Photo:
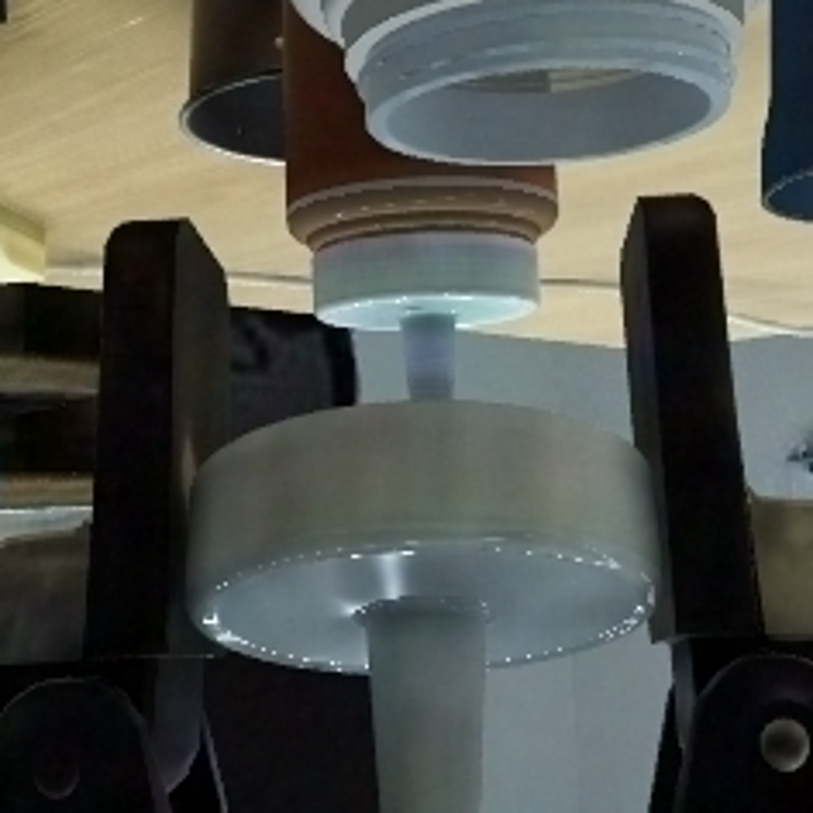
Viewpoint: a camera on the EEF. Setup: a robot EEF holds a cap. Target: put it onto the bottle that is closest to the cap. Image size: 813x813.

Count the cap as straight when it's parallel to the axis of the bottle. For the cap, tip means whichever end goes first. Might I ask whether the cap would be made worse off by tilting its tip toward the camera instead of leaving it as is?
No
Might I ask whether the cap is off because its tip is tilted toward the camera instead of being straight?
No
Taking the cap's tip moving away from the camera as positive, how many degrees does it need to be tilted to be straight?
-20°
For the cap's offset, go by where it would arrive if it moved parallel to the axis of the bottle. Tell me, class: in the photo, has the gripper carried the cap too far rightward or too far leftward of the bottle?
It has carried it too far leftward.
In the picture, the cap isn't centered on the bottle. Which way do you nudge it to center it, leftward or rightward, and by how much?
Rightward, 13.0 mm
